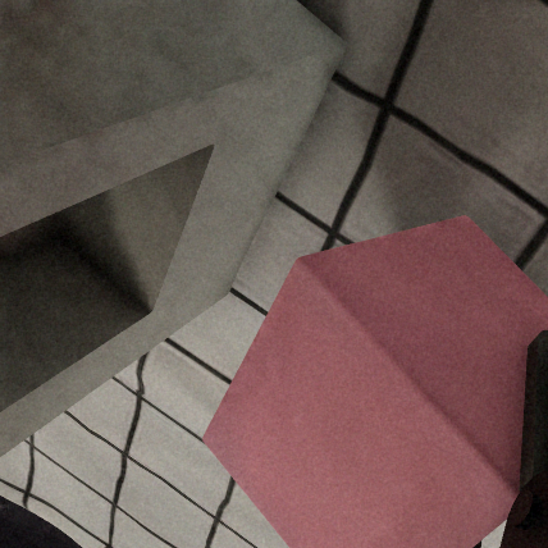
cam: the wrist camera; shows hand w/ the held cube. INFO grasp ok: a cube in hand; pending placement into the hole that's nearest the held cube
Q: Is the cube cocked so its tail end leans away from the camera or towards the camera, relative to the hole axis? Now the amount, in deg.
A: Towards, 12.0°

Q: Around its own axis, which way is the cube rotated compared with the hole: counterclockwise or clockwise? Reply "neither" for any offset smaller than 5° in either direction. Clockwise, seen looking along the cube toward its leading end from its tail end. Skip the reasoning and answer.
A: neither

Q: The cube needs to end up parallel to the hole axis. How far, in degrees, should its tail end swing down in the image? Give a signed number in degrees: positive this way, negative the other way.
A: -9.7
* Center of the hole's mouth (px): (93, 285)
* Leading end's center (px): (334, 323)
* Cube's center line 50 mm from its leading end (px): (502, 514)
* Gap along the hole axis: 40.7 mm
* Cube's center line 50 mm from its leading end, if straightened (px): (524, 480)
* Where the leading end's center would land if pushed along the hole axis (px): (174, 190)
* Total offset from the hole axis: 24.5 mm
